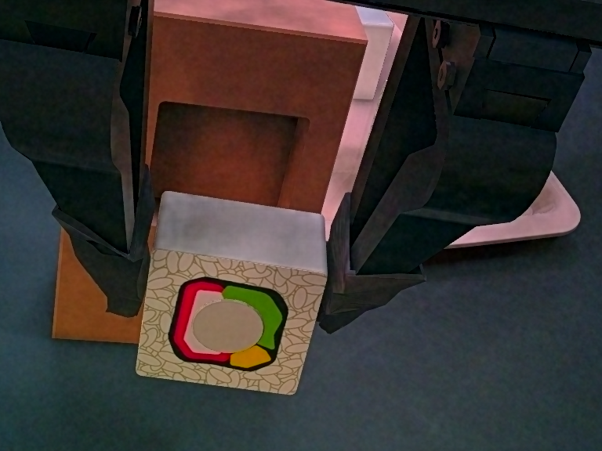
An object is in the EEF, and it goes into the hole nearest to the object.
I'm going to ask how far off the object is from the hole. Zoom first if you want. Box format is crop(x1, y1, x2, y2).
crop(40, 20, 400, 380)
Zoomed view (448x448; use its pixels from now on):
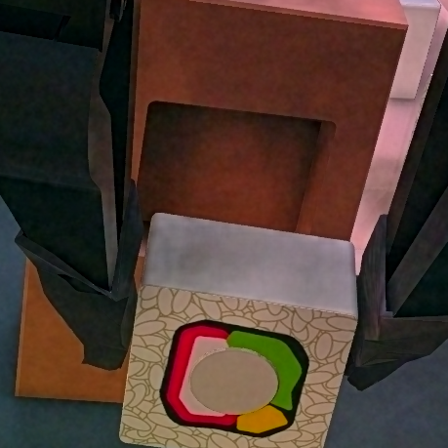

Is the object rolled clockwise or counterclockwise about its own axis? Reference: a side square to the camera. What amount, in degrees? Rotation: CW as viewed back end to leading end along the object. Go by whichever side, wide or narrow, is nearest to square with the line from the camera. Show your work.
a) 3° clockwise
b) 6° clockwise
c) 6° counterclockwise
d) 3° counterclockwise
Across its leading end, its midline runs from (141, 289) to (335, 317)
Square to the camera, that would run from (141, 297) to (337, 310)
So it's rolled about 6° clockwise
Final answer: b

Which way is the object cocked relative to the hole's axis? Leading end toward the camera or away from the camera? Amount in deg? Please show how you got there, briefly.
If it were straight, the object would be seen about 40° from end-on
It's seen about 39° from end-on
Its back end leans 40 - 39 = 1° toward the camera, so its leading end points away from the camera
Final answer: away, 1°

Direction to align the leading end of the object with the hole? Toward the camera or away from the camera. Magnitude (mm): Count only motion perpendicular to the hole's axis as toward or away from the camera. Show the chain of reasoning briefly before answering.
Leading end at (239, 304), hole at (229, 190)
Gap along the axis ≈ 33.6 mm
Pushed straight in, it lands at (228, 202)
Its miss has a component of 11.7 px away from the camera
Scale that way ≈ 3.92 px/mm
Offset = 11.7 / 3.92 = 3.0 mm
Final answer: toward, 3.0 mm

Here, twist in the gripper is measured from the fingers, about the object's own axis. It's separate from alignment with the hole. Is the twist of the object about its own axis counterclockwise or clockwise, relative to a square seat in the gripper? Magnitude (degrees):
0°

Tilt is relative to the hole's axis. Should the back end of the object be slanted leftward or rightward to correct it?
It should be slanted rightward.

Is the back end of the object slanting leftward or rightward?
It slants leftward.

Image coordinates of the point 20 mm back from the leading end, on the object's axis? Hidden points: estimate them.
(234, 375)

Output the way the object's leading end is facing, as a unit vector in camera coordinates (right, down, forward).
[-0.01, -0.60, 0.80]

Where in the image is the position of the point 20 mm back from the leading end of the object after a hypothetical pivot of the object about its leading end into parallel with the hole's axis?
(247, 376)
